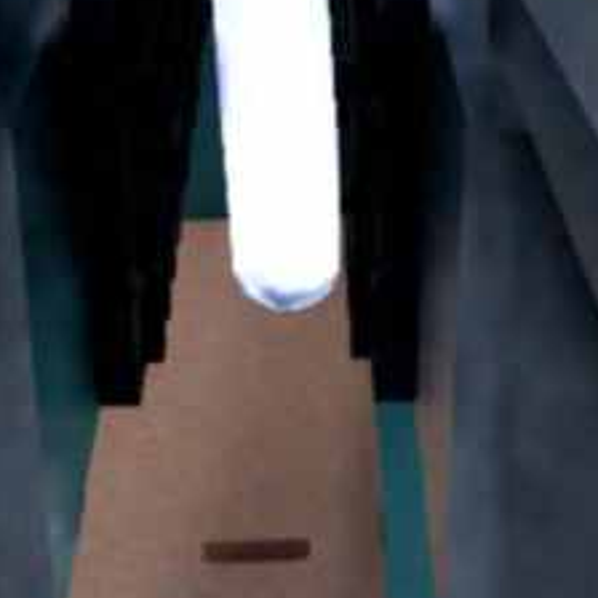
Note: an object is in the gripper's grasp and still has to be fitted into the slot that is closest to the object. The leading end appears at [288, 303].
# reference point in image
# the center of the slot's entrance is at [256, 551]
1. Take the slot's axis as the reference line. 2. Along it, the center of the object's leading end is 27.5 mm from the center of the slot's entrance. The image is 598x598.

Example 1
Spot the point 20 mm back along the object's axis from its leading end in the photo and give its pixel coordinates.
[279, 127]

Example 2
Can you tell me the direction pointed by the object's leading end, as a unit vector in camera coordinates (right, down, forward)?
[0.04, 0.86, 0.52]

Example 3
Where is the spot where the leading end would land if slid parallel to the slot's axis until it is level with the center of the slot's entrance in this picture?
[300, 536]

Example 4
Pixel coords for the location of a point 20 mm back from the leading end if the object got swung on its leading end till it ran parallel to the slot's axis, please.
[278, 113]

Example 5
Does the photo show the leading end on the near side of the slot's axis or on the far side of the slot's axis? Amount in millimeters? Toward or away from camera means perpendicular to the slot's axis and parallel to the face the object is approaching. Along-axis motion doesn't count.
Far side, 2.2 mm

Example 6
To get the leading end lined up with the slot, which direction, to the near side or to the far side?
Near side

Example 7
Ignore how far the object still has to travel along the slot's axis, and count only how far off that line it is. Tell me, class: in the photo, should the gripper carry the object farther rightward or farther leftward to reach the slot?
It should carry it farther leftward.

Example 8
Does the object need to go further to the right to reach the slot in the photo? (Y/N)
N

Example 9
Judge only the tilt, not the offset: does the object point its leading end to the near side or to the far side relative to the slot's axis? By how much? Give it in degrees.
Far side, 9 degrees
